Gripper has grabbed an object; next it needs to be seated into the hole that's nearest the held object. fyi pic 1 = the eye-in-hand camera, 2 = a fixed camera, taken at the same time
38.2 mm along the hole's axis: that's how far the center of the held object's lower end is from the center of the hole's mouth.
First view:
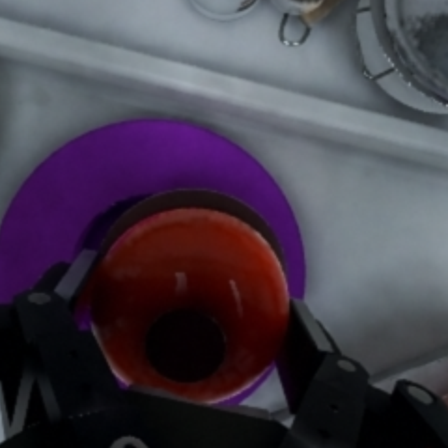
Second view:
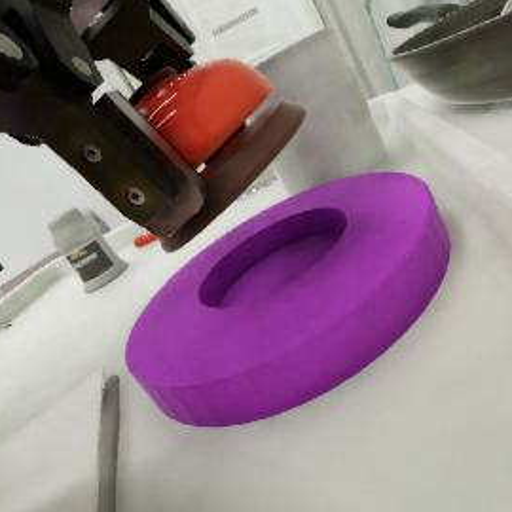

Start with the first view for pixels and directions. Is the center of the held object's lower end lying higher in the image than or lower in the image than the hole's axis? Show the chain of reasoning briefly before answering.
Leading end at (192, 279), hole at (150, 274)
Gap along the axis ≈ 38.2 mm
Pushed straight in, it lands at (194, 263)
Its miss has a component of 10.6 px toward the top of the picture
Scale that way ≈ 2.21 px/mm
Offset = 10.6 / 2.21 = 4.8 mm
Final answer: higher
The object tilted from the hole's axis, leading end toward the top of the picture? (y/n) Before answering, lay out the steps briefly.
Leading end at (192, 279)
30 mm back along its center line: (188, 325)
If it were straight, that would be at (190, 299)
The difference has a component of 27.0 px toward the bottom of the picture
At about 3.29 px/mm, that's 27.0 / 3.29 = 8.2 mm
Its back end leans asin(8.2 / 30) = 16° that way, so its leading end points toward the top of the picture
Final answer: yes
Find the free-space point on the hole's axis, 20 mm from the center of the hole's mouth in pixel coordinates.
(145, 283)
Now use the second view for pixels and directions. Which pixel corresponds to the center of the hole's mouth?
(270, 252)
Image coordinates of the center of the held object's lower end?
(237, 181)
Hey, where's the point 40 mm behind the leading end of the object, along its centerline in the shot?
(153, 100)
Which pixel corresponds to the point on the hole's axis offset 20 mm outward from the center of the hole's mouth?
(248, 214)
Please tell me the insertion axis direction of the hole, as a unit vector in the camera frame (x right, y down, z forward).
[0.47, 0.84, 0.28]
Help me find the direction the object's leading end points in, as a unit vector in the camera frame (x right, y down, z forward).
[0.69, 0.68, 0.25]
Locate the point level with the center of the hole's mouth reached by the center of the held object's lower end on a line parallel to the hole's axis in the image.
(285, 264)
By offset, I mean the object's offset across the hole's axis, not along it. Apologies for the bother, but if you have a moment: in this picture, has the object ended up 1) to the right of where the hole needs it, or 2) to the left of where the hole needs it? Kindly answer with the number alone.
1
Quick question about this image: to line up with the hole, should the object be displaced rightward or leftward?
It should be displaced leftward.
